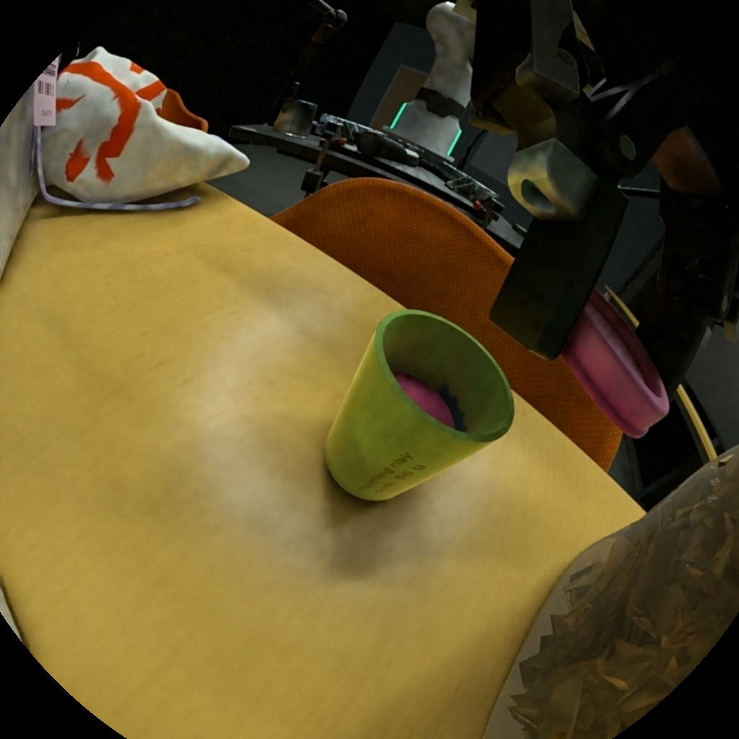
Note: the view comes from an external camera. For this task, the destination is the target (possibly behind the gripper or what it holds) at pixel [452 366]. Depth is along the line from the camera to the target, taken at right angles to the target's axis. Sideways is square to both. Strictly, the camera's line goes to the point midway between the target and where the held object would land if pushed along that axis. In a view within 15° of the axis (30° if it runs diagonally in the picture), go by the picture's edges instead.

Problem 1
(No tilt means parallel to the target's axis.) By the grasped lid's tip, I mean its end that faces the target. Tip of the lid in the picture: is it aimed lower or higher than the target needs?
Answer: higher
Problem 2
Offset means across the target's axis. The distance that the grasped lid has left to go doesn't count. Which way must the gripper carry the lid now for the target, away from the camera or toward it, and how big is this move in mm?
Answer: Toward the camera, 16.2 mm.
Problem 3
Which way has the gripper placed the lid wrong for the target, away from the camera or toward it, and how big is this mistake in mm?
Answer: Away from the camera, 16.2 mm.
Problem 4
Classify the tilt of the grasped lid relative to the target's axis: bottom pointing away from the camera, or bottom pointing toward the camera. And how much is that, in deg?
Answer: Away, 4°
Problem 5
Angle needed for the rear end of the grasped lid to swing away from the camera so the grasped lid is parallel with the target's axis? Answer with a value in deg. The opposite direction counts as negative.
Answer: +4
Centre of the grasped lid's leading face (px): [596, 354]
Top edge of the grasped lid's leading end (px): [535, 284]
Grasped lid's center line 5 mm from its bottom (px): [609, 342]
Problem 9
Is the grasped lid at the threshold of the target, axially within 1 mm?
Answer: No
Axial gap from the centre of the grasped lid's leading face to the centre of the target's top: 26.5 mm
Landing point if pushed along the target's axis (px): [531, 412]
